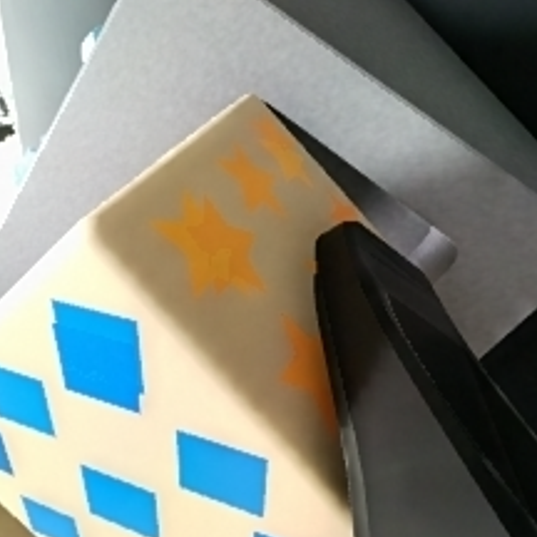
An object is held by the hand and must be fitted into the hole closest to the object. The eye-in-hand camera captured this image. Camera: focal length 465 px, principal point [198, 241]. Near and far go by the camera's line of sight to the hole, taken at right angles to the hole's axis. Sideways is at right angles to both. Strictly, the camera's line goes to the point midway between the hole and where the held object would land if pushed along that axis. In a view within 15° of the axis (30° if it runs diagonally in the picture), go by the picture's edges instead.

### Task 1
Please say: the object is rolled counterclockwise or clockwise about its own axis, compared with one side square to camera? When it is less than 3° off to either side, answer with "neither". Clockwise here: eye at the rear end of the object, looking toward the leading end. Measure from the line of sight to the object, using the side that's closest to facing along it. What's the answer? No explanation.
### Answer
clockwise
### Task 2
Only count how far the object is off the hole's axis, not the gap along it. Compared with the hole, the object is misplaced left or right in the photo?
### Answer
Left
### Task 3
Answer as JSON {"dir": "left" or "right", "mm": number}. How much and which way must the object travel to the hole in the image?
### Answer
{"dir": "right", "mm": 4.5}
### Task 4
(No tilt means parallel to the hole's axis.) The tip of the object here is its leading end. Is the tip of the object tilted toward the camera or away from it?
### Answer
toward
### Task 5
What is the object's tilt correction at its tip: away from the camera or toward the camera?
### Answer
The tip needs 16.3° away from the camera.
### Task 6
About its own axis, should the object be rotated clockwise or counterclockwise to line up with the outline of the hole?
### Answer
counterclockwise
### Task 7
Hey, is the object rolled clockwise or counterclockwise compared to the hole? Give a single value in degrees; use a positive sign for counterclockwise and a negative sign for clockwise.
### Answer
-12.9
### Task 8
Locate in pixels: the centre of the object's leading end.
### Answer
[249, 270]
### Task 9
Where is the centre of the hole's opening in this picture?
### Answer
[272, 268]
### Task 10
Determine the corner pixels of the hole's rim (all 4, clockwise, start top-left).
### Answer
[246, 87], [468, 249], [294, 424], [114, 283]
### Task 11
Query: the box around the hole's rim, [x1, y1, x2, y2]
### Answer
[114, 87, 468, 424]
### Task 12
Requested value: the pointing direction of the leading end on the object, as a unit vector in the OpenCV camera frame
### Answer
[0.37, -0.46, 0.81]
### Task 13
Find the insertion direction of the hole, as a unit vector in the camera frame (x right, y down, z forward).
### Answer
[0.26, -0.23, 0.94]
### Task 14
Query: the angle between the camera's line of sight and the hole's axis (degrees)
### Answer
18.0
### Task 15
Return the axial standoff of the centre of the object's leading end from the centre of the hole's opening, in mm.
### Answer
11.8
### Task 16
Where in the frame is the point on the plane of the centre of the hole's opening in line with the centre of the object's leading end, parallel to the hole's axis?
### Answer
[257, 256]
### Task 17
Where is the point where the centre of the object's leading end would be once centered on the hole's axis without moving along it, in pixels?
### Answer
[266, 284]
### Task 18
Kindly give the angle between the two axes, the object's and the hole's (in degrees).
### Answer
16.4
